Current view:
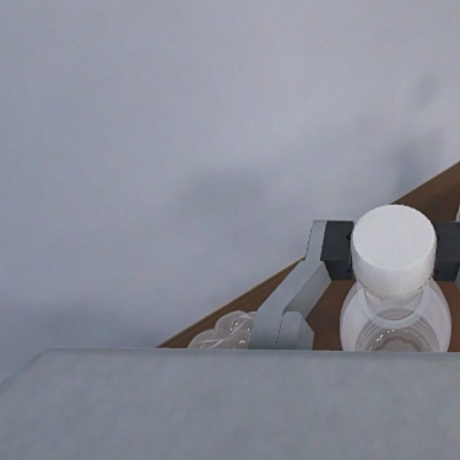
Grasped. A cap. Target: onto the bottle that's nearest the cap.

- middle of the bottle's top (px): (393, 288)
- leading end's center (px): (393, 263)
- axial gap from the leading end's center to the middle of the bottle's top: 26.8 mm
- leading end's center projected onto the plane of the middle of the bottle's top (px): (394, 288)
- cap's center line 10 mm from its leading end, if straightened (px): (393, 252)
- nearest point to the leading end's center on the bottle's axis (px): (392, 264)
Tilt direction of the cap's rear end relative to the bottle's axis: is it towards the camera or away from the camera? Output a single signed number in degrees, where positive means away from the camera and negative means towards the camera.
10.3
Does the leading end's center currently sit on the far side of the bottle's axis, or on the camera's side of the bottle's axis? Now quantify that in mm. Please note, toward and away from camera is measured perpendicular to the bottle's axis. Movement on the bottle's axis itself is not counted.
0.1 mm to the far side
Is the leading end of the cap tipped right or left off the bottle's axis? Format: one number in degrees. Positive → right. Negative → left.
-1.6
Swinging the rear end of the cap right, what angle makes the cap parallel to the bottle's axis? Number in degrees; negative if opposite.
-1.6
